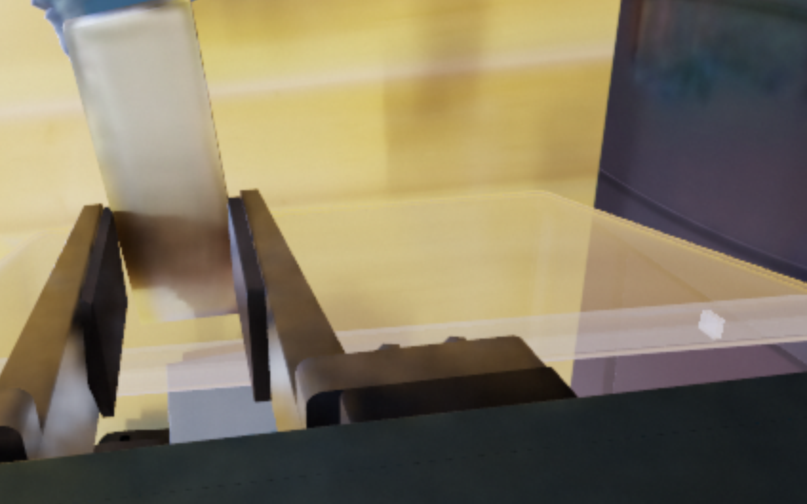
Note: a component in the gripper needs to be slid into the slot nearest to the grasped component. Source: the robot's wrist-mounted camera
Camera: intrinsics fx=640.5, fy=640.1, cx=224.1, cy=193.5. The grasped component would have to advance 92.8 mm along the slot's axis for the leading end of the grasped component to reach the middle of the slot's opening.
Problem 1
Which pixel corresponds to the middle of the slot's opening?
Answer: [234, 447]
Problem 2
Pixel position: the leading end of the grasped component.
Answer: [195, 316]
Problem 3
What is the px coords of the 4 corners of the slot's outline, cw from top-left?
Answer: [189, 444], [276, 429], [280, 450], [191, 466]
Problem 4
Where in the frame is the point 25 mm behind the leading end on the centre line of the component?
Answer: [180, 249]
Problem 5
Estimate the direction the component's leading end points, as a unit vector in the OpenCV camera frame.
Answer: [0.11, 0.74, 0.66]
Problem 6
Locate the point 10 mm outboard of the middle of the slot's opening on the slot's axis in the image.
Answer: [230, 436]
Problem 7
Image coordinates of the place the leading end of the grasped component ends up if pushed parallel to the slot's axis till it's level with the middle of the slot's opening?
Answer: [246, 452]
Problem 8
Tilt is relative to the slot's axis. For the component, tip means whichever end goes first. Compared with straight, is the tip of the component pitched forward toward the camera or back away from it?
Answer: The tip is pitched forward toward the camera.
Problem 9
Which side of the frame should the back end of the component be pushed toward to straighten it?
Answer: Left
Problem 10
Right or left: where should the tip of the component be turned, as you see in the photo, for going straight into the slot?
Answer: right
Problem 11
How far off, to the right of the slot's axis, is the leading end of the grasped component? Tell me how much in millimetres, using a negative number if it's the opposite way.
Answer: 3.2
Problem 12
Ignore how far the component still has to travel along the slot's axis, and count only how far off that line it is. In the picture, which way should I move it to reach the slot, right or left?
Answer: left
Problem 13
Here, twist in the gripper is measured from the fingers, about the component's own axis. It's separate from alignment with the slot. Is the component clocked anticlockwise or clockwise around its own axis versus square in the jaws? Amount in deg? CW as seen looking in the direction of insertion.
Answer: 0 degrees
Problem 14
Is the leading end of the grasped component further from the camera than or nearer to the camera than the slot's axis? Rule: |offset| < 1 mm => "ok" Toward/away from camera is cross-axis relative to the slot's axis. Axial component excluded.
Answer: nearer
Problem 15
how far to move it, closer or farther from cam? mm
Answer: farther, 3.4 mm
